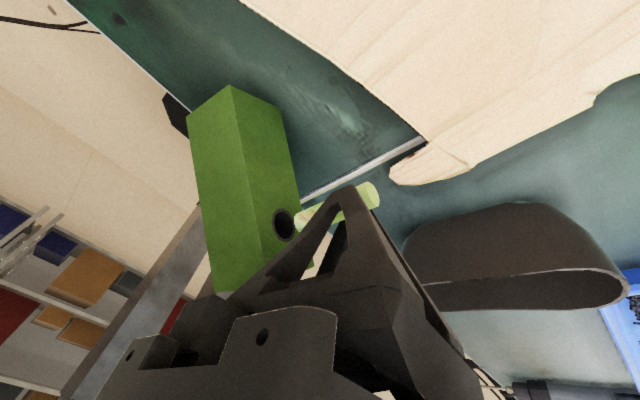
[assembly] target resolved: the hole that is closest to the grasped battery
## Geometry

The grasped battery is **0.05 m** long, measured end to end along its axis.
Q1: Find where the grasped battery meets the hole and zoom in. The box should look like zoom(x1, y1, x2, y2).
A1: zoom(240, 180, 340, 280)
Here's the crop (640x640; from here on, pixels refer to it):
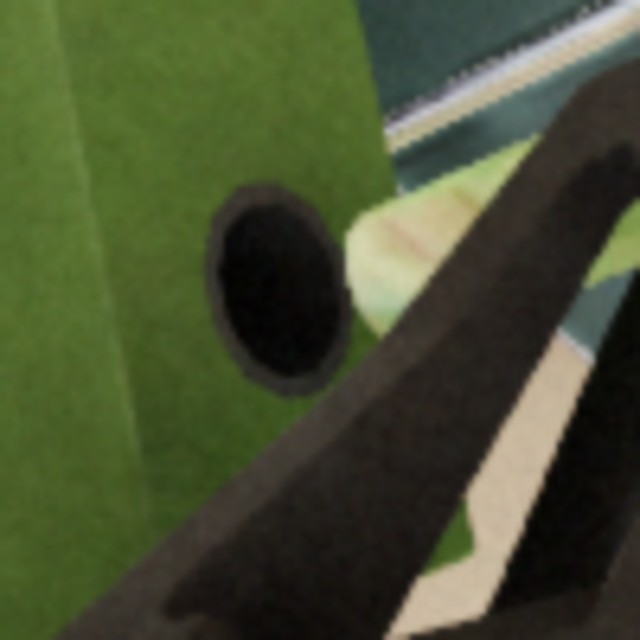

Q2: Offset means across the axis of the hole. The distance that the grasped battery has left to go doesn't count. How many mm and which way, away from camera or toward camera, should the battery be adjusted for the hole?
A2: 6.0 mm toward the camera.

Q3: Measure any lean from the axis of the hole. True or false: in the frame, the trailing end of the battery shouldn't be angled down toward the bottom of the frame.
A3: False

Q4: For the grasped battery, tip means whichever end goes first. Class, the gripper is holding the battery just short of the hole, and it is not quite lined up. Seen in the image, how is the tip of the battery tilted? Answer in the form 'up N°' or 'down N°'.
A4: down 6°

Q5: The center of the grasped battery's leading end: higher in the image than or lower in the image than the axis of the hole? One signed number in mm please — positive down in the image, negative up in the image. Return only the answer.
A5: +2.3

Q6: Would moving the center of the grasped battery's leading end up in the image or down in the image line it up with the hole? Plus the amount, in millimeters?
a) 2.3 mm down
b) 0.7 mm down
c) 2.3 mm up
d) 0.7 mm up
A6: c

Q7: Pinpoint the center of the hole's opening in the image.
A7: (282, 288)

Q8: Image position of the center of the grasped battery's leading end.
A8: (385, 285)

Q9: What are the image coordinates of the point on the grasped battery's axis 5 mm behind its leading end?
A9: (426, 268)

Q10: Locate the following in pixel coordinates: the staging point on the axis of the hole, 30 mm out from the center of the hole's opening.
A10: (549, 213)

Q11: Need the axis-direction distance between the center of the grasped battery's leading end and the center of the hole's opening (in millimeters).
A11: 7.3 mm

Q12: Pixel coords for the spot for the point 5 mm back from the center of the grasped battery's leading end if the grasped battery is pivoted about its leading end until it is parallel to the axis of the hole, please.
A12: (427, 273)

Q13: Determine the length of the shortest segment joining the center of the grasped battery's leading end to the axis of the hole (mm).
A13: 6.4 mm
